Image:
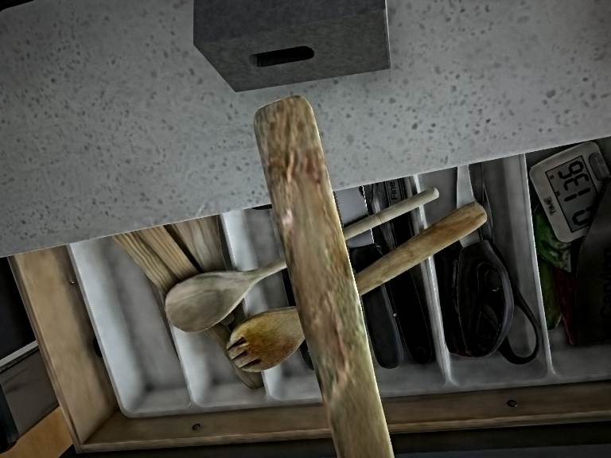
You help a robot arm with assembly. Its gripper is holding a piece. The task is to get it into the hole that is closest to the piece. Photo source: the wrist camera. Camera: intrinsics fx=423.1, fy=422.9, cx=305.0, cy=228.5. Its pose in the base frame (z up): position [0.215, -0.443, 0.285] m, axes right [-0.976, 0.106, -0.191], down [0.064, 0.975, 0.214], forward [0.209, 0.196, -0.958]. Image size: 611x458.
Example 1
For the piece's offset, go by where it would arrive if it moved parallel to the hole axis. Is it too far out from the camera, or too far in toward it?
Too far in toward the camera, 19 mm.
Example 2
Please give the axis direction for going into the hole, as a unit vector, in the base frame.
[0.00, -0.93, -0.36]
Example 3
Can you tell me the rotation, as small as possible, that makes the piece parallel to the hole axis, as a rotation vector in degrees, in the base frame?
[3, 4, -11]
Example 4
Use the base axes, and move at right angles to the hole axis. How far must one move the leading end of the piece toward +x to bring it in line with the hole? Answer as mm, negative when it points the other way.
3
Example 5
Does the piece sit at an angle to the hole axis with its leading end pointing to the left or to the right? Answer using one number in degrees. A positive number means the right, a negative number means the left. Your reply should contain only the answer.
-12
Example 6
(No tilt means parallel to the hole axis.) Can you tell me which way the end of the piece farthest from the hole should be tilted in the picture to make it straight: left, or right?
Left
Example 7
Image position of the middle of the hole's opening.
(281, 56)
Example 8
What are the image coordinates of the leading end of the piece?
(278, 100)
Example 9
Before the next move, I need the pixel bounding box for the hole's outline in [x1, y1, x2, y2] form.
[248, 46, 314, 66]
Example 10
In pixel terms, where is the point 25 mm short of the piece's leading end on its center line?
(292, 157)
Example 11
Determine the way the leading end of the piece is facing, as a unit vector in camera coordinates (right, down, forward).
[-0.24, -0.96, 0.14]
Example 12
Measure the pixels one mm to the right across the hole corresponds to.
2.1
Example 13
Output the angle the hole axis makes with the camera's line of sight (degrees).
59 deg
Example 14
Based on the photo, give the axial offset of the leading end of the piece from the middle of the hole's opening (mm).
31 mm
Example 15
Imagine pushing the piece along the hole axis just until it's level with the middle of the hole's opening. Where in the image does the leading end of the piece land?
(276, 31)
